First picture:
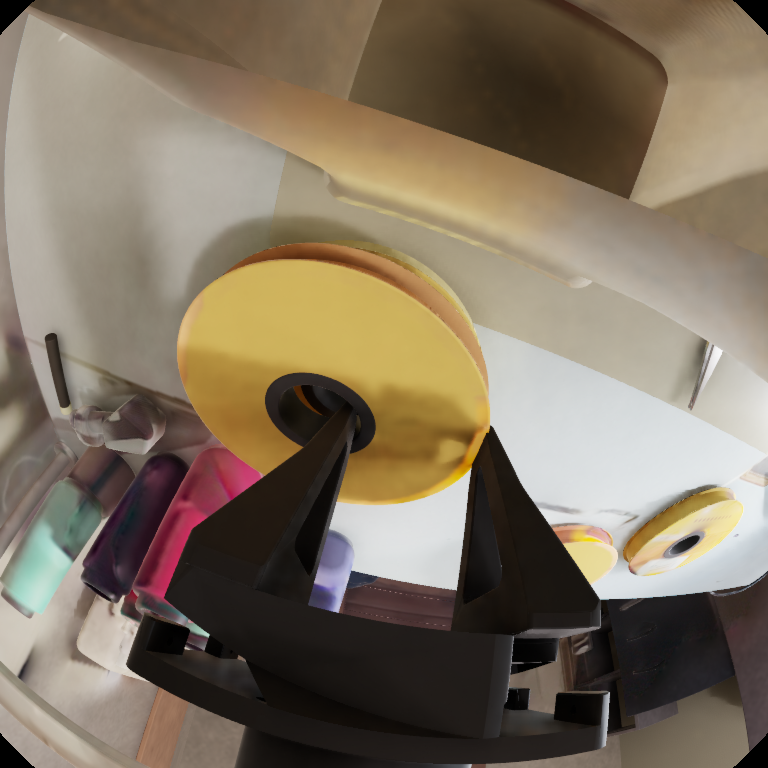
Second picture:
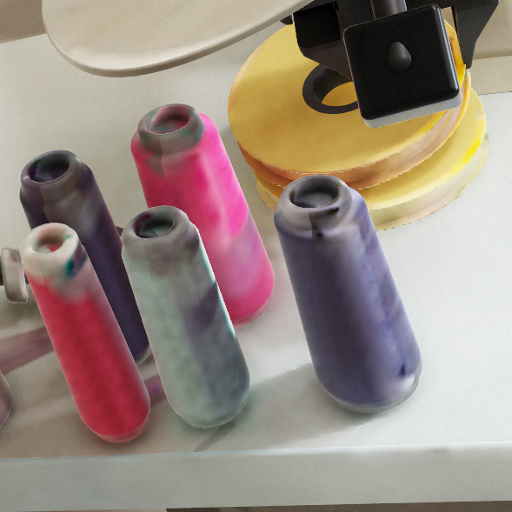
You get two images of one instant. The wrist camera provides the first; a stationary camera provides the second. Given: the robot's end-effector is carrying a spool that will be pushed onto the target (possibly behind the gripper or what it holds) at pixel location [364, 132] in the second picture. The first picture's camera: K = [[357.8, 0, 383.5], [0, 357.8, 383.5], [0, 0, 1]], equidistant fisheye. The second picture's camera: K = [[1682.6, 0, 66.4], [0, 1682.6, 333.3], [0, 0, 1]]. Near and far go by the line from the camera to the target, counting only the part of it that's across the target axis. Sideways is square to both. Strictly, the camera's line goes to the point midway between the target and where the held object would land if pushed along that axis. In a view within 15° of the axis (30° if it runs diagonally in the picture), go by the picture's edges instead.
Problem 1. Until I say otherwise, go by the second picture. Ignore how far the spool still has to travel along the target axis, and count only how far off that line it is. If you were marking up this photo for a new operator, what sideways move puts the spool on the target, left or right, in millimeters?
Right, 3 mm
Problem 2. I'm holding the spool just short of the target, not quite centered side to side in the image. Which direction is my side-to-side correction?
Rightward.
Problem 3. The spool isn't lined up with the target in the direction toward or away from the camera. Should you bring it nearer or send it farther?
Nearer
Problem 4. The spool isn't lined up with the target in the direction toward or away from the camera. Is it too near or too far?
Too far
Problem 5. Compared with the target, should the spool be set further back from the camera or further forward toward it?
Further forward
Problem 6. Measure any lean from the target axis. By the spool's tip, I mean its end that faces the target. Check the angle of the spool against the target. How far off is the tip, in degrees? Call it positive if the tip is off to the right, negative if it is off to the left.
+4°
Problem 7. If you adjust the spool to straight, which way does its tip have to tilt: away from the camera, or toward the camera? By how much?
Toward the camera, 7 degrees
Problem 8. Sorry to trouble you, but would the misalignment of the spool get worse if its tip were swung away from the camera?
Yes
